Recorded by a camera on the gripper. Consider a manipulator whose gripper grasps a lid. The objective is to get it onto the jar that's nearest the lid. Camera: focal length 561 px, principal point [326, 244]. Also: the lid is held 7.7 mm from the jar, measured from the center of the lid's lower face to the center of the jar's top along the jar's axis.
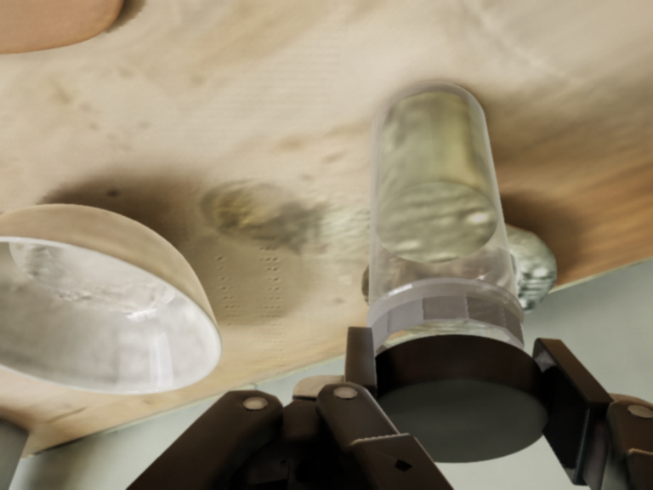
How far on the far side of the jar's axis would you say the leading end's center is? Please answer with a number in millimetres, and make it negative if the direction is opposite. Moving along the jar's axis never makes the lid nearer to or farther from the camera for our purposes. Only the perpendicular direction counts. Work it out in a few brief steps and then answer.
Leading end at [449, 384], jar at [446, 358]
Gap along the axis ≈ 7.7 mm
Pushed straight on, it lands at [446, 359]
Its miss has a component of 1.1 px to the far side
Scale that way ≈ 1.6 px/mm
Offset = 1.1 / 1.6 = 0.7 mm
Answer: +0.7

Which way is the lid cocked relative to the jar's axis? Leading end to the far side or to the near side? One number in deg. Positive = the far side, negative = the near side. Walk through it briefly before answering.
Leading end at [449, 384]
10 mm back along its center line: [452, 417]
If it were straight, that would be at [452, 418]
The difference has a component of 1.2 px to the near side
At about 1.43 px/mm, that's 1.2 / 1.43 = 0.8 mm
Its rear end leans asin(0.8 / 10) = 5° that way, so its leading end points to the far side
Answer: +5

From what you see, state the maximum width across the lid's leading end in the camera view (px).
181 px

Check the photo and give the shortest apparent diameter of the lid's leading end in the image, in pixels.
91 px

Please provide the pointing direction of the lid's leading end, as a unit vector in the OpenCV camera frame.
[0.07, -0.73, 0.68]

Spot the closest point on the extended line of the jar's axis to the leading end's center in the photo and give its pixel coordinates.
[448, 383]
